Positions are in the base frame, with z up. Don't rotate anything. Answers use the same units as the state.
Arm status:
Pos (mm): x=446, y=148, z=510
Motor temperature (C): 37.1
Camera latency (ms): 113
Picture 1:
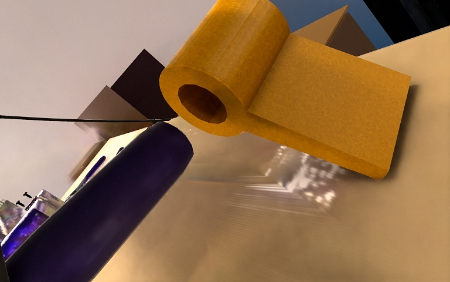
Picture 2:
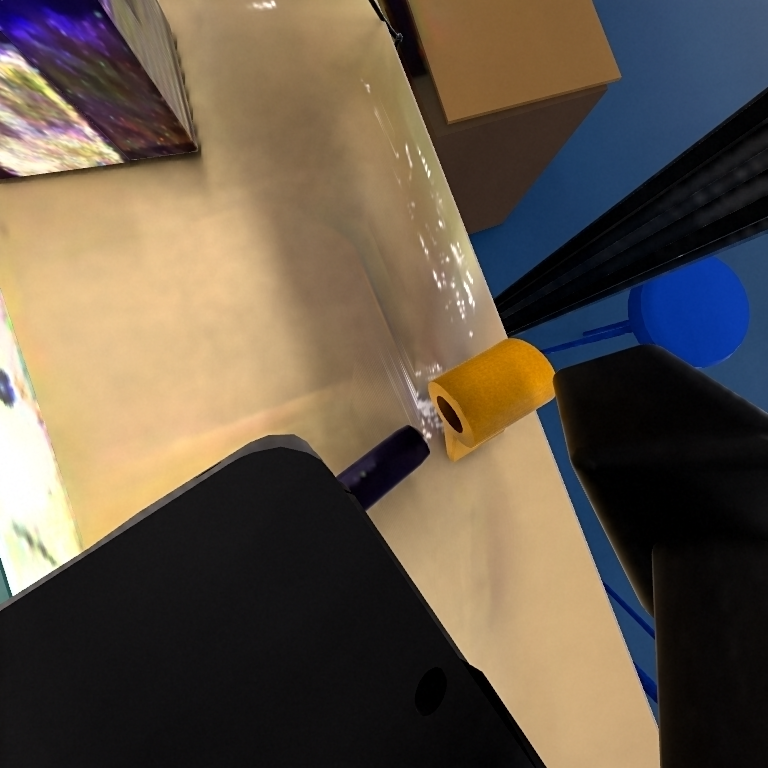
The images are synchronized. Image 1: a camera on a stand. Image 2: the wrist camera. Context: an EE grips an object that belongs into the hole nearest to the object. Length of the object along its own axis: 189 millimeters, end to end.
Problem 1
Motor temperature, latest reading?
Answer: 37.1 C
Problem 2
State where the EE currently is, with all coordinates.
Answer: x=446, y=148, z=510
